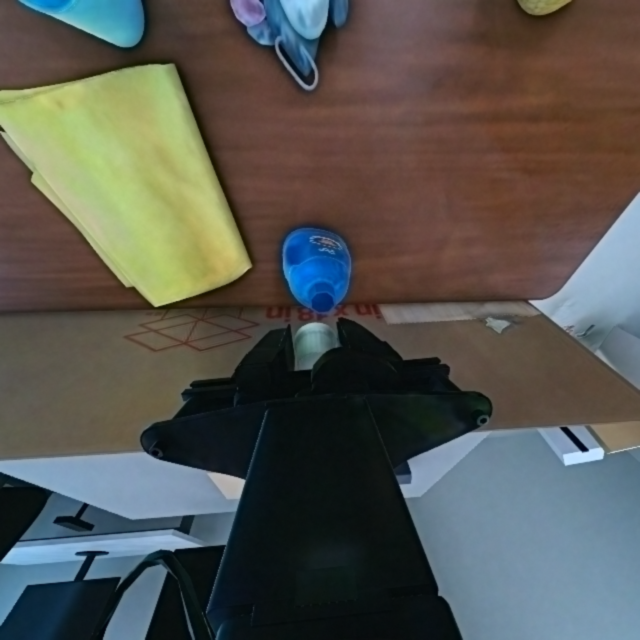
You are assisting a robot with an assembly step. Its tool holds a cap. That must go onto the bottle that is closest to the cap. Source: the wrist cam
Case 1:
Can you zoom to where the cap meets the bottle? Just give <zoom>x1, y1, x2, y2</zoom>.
<zoom>260, 270, 390, 400</zoom>
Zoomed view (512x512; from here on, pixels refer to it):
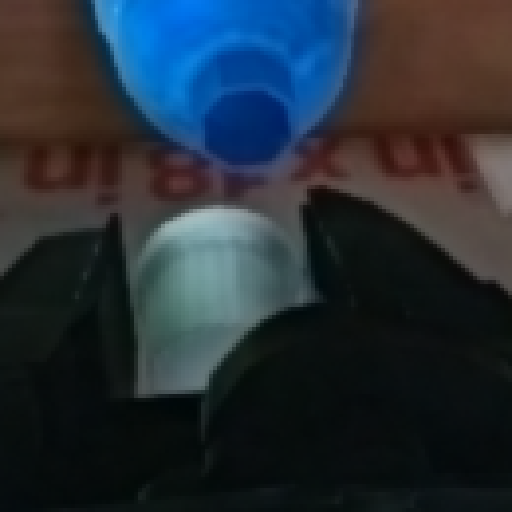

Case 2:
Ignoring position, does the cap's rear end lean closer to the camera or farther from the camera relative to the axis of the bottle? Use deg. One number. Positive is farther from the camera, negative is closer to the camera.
-5

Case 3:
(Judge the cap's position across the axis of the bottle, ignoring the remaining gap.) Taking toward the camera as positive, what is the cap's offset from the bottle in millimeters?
-4.8 mm

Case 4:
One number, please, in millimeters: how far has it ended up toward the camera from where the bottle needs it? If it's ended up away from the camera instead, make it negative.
-4.8 mm
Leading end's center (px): [218, 272]
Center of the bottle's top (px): [247, 129]
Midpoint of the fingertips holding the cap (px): [217, 282]
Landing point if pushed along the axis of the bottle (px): [211, 154]
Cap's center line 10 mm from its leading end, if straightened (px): [221, 319]
